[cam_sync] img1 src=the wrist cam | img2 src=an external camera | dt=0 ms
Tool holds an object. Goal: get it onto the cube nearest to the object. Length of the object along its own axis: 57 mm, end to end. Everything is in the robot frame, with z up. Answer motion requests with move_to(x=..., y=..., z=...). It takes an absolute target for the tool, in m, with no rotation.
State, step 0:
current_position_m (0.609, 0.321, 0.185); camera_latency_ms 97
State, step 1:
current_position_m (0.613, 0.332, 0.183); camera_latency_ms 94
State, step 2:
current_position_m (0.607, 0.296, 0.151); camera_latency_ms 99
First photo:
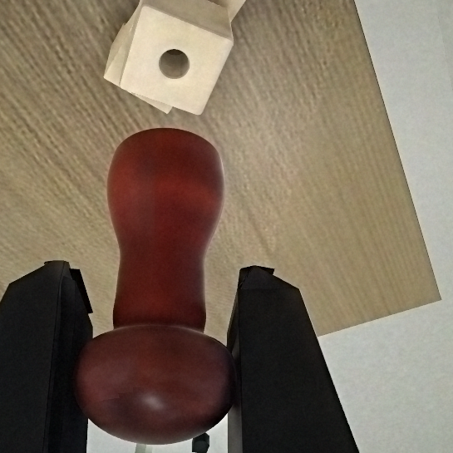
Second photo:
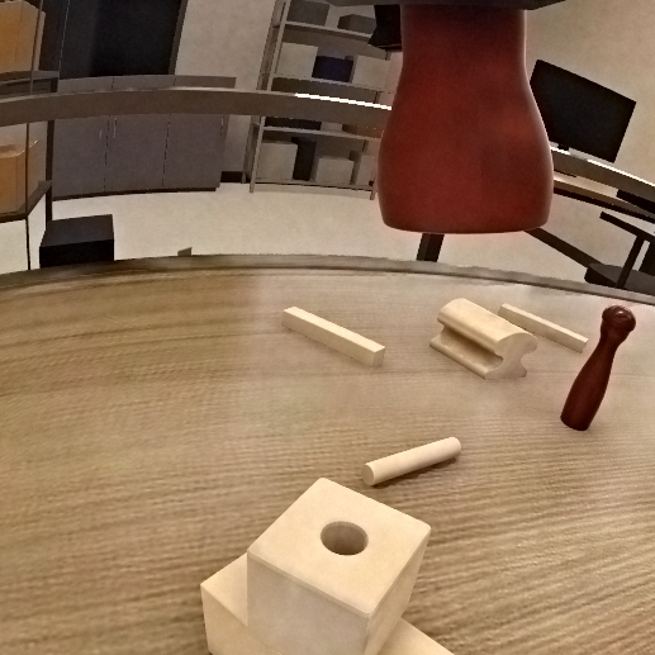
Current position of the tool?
(0.607, 0.296, 0.151)

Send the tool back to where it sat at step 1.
move_to(x=0.613, y=0.332, z=0.183)

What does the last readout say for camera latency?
99 ms
